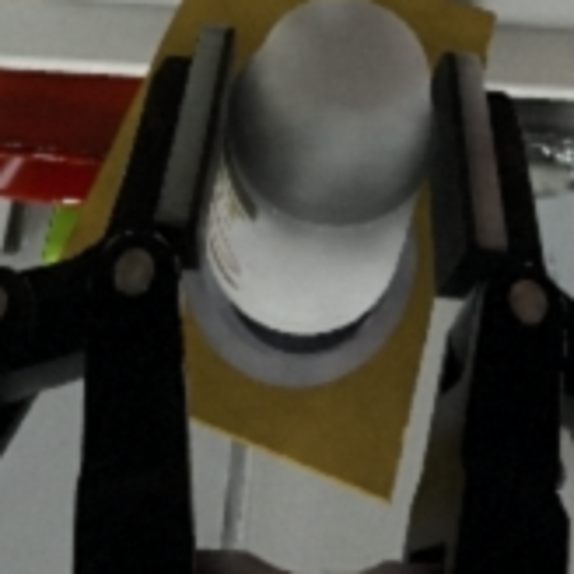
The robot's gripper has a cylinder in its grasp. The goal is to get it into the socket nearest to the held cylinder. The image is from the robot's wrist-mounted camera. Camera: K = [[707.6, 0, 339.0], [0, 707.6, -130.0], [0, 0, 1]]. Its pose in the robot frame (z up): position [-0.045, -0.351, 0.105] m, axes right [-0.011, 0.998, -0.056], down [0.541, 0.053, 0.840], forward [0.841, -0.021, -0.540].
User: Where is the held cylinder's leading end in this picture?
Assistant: (304, 222)
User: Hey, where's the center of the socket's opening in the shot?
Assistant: (299, 242)
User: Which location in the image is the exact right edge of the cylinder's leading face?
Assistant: (400, 227)
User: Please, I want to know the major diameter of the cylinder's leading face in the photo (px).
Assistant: 205 px
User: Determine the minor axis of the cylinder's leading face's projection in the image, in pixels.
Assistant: 194 px
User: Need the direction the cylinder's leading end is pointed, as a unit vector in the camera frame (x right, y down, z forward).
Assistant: [-0.14, 0.74, 0.66]
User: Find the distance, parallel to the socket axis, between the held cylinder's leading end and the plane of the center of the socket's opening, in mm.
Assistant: Hard to tell from nearly end-on: roughly 0 to 17 mm. A look from the side would settle it.
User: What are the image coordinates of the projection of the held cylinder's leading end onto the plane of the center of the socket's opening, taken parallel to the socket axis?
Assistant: (305, 226)
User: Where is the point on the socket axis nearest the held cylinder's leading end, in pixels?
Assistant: (298, 238)
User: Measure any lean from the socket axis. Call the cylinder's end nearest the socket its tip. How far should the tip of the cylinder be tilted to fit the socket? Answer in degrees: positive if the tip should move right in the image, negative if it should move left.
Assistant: +8°
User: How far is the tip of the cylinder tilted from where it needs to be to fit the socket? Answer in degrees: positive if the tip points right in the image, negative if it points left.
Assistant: -8°
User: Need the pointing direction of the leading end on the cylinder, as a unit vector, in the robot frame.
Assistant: [0.96, -0.12, 0.27]
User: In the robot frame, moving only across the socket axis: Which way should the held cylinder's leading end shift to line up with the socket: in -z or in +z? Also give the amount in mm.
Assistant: +z, 4 mm
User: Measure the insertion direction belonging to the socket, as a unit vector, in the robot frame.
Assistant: [1.00, 0.00, 0.00]
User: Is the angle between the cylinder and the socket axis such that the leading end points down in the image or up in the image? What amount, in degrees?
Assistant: down, 15°
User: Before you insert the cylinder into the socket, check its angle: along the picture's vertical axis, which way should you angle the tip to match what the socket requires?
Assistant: Up
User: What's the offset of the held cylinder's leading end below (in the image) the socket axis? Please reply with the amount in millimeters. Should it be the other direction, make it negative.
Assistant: -3
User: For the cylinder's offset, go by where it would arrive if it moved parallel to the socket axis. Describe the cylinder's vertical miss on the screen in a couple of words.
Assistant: Too far up
